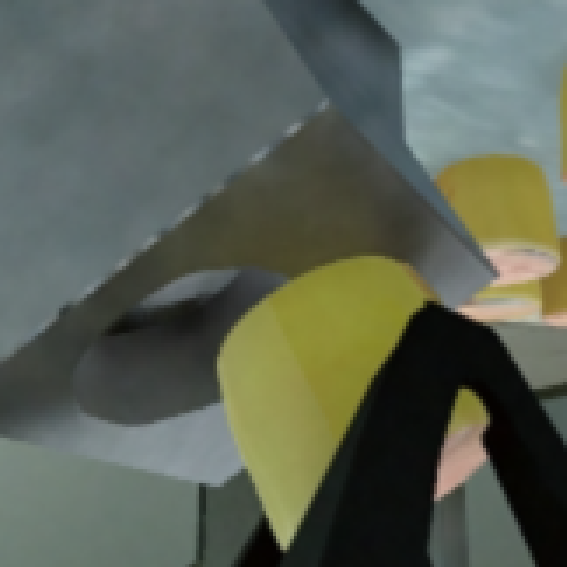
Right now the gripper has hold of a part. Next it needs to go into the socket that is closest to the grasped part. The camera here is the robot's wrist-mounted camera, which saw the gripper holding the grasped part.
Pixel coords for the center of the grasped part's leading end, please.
(312, 312)
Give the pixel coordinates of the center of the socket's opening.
(191, 350)
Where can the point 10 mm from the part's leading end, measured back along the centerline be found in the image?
(338, 364)
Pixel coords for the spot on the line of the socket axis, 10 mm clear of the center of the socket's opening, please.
(213, 401)
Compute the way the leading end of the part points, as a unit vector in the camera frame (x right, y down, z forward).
[-0.45, -0.76, 0.48]
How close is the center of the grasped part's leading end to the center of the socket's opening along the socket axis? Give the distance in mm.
4.2 mm
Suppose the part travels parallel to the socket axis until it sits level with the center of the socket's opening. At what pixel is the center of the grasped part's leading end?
(301, 292)
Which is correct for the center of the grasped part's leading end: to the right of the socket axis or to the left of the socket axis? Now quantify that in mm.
right, 20.0 mm
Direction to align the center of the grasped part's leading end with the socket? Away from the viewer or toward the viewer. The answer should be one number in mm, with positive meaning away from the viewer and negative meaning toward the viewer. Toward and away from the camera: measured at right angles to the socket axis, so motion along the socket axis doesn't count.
0.8
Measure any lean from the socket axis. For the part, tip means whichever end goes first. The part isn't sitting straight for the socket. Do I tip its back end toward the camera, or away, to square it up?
Toward
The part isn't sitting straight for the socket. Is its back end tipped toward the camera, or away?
Away
